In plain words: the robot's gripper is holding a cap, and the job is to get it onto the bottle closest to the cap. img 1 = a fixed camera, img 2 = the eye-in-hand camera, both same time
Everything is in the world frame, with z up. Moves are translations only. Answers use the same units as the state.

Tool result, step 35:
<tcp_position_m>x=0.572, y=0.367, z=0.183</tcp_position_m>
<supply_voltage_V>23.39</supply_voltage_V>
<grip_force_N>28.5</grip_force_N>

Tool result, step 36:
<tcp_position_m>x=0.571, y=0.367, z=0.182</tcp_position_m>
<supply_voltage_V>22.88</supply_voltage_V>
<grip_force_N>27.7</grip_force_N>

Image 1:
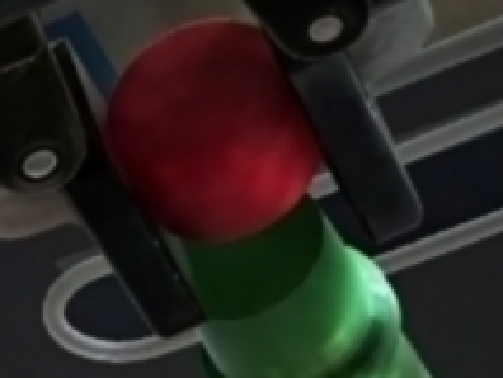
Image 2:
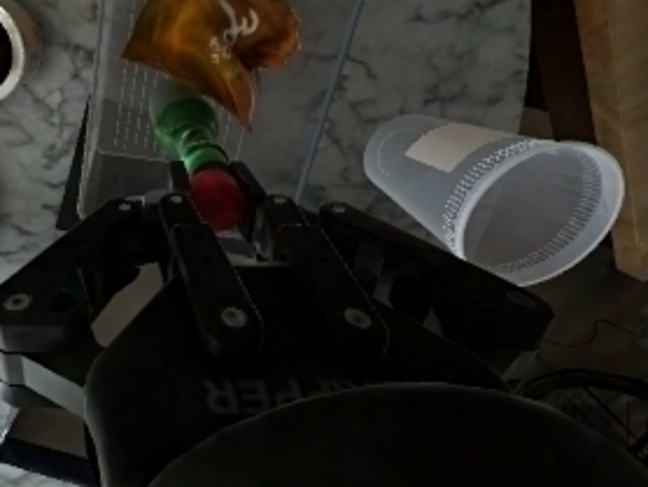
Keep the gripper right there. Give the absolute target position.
x=0.571, y=0.367, z=0.182

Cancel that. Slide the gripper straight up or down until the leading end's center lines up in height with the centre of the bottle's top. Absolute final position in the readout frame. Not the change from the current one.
x=0.571, y=0.367, z=0.165

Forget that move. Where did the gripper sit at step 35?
x=0.572, y=0.367, z=0.183
